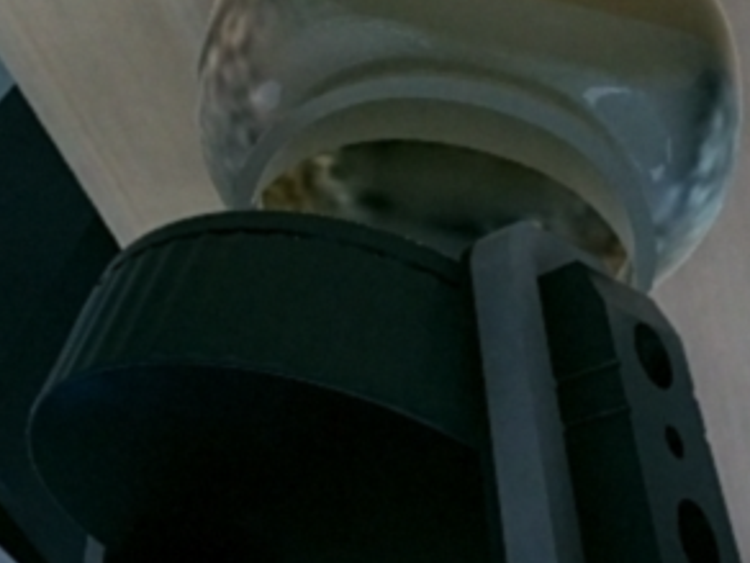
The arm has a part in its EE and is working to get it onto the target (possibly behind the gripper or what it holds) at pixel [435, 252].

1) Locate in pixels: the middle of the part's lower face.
(325, 379)

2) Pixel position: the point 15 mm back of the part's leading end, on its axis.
(296, 489)

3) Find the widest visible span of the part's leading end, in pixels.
494 px

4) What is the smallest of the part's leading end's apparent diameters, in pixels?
272 px

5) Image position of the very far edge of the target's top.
(404, 382)

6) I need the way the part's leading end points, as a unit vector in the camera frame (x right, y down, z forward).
[0.21, -0.62, 0.76]

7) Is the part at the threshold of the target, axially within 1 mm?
no

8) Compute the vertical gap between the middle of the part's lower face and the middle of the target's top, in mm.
22.3 mm

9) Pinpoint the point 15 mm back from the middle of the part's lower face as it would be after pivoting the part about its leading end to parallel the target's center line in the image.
(299, 484)

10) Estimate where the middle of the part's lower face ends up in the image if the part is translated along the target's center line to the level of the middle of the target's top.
(355, 257)

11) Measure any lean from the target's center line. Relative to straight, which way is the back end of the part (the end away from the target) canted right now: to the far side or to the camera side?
Far side

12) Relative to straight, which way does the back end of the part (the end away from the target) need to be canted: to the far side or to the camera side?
Camera side

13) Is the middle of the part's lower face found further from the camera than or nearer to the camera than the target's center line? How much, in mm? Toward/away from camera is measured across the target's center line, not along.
further, 4.7 mm

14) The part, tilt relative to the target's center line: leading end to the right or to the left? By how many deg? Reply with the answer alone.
right, 1°

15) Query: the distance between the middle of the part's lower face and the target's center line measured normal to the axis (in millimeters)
12.4 mm
